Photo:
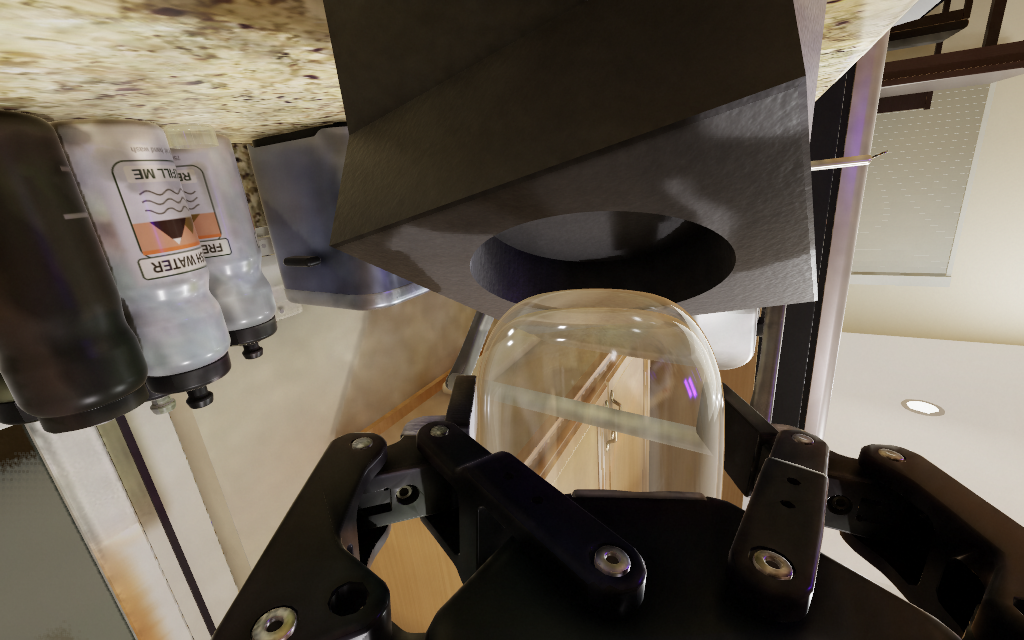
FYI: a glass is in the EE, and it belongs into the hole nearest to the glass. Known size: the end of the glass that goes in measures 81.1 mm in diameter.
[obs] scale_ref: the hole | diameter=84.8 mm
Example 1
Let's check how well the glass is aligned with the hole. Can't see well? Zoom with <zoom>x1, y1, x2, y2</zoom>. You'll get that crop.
<zoom>420, 140, 870, 590</zoom>
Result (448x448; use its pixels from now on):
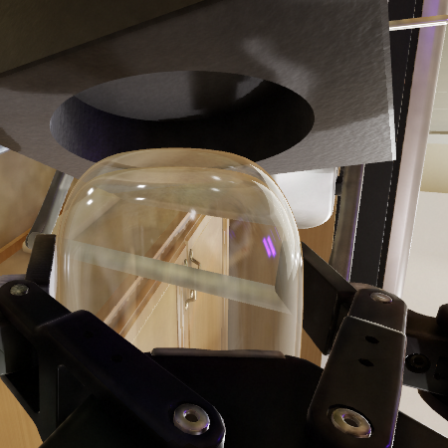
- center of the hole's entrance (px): (174, 135)
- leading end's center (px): (172, 160)
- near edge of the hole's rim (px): (174, 71)
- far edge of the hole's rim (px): (174, 172)
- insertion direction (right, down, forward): [0.05, -0.96, 0.28]
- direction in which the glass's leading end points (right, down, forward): [0.03, -0.99, 0.14]
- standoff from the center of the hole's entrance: 4.2 mm
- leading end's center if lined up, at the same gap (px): (174, 147)
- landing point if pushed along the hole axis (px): (172, 149)
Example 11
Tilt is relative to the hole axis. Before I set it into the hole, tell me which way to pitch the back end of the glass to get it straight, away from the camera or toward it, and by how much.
Toward the camera by 8°
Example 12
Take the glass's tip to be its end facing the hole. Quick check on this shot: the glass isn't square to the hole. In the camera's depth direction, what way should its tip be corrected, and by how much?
Away from the camera, 8°
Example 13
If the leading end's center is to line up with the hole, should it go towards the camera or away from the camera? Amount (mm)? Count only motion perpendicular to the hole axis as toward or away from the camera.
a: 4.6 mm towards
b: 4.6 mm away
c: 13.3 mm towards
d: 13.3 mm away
c
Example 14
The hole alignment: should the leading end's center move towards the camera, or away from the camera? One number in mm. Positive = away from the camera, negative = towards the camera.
-13.3
